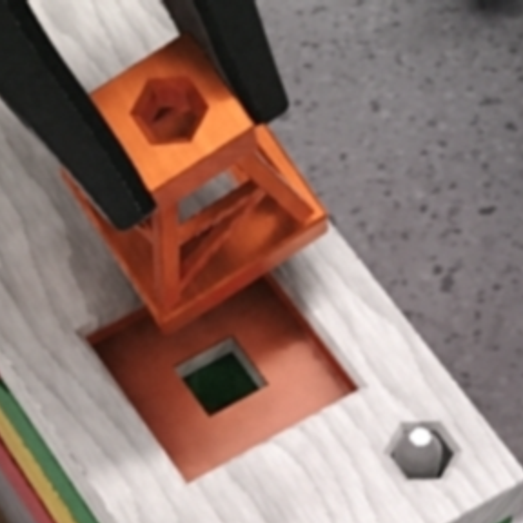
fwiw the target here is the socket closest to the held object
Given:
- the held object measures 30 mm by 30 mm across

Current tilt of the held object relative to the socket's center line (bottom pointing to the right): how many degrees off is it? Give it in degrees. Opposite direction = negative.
5

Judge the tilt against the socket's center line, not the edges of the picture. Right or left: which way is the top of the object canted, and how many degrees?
Left, 5 degrees

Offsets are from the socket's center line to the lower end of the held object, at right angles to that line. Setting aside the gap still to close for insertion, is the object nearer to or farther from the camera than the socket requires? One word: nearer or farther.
farther

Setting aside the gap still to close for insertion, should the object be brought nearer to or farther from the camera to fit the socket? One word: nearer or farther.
nearer

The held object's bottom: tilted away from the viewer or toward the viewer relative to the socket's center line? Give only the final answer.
Away

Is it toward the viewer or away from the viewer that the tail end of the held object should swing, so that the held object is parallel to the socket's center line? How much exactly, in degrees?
17° away
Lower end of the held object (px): [196, 207]
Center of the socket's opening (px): [220, 358]
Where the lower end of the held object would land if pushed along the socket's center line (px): [197, 235]
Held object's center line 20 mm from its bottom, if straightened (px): [194, 128]
